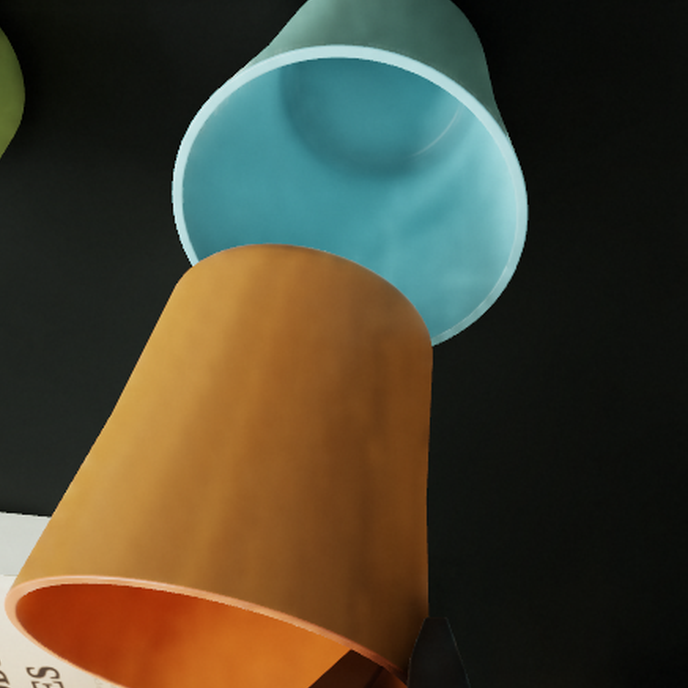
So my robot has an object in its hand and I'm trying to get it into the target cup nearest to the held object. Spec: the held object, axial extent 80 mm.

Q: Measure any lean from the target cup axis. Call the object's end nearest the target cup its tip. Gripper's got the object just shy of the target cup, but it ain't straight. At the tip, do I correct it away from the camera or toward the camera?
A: Away
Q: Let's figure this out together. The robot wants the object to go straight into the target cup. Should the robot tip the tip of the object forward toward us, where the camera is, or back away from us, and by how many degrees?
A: Back away from us, 16 degrees.
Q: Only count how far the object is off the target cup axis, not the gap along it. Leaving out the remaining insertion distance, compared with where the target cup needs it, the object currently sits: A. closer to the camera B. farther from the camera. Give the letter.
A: B
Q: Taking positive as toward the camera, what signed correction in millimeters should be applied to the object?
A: +21 mm
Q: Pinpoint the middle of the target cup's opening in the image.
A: (344, 221)
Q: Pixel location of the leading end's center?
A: (303, 322)
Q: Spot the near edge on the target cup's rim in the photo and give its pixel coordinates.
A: (386, 63)
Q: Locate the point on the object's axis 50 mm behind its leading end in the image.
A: (252, 520)
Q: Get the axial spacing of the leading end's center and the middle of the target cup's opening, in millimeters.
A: 11 mm
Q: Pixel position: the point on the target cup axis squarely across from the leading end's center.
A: (337, 249)
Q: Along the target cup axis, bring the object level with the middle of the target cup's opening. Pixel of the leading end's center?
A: (310, 294)
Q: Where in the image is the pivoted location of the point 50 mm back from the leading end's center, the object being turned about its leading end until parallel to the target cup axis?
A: (260, 480)
